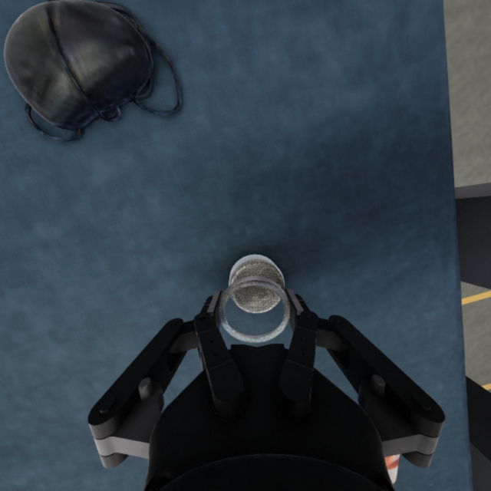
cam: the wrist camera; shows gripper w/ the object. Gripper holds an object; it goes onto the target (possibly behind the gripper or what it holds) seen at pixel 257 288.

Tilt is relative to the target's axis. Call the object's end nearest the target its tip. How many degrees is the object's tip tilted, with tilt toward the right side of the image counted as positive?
4°
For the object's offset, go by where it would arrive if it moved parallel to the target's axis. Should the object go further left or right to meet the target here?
right
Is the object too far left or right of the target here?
left
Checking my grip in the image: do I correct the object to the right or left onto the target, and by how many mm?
Right, 7.3 mm
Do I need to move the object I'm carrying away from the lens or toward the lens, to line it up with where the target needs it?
I need to move it toward the lens.
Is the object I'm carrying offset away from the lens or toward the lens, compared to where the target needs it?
It's offset away from the lens.
